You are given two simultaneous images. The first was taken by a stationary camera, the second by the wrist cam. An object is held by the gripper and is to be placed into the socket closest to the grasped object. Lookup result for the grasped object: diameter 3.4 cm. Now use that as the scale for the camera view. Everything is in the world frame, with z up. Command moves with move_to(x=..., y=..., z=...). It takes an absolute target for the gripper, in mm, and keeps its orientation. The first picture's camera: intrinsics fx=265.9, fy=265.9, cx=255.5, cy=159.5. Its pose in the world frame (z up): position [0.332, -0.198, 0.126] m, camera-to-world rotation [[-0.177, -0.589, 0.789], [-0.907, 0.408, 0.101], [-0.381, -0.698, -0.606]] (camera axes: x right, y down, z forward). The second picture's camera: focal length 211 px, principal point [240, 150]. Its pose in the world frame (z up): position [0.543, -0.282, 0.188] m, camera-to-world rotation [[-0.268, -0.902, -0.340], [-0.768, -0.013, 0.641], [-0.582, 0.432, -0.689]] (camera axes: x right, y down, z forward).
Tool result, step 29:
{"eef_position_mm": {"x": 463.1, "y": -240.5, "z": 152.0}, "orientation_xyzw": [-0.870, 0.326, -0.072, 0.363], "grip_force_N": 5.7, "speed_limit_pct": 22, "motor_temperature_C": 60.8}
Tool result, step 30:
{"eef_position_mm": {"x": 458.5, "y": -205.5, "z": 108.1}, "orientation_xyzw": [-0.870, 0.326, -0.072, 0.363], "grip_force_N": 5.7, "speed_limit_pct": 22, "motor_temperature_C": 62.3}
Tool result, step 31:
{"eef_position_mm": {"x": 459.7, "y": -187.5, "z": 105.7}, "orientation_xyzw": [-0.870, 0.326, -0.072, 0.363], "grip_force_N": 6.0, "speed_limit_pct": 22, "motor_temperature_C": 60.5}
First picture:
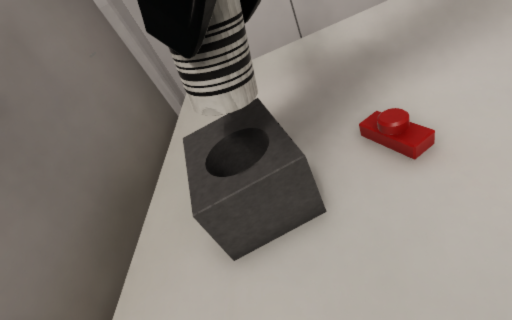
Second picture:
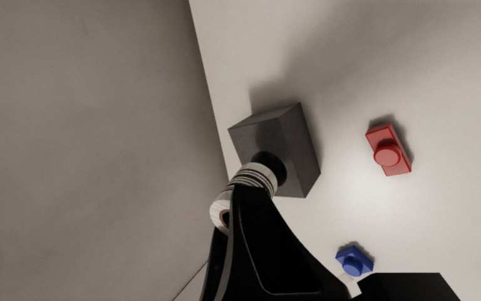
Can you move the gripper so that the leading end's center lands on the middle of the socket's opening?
move_to(x=453.4, y=-180.0, z=78.0)
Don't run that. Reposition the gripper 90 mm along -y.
move_to(x=459.7, y=-277.5, z=105.7)
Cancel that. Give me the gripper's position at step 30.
{"x": 458.5, "y": -205.5, "z": 108.1}
